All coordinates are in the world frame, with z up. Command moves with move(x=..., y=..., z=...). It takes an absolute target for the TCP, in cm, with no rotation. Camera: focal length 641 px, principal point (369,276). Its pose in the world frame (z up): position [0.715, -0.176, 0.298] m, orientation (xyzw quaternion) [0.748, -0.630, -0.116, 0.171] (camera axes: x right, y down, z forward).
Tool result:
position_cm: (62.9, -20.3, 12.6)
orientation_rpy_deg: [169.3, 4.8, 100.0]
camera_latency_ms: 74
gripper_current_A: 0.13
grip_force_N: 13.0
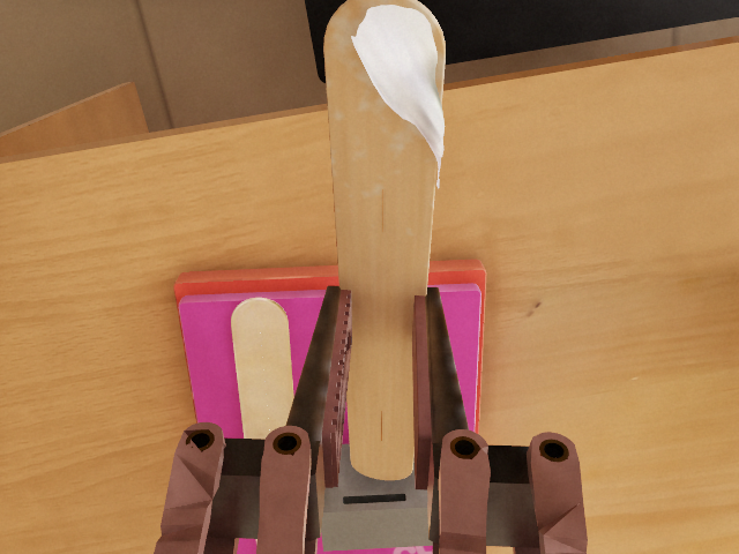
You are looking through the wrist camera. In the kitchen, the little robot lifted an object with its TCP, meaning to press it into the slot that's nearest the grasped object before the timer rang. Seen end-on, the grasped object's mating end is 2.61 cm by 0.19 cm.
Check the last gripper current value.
0.13 A
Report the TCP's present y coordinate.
-20.3
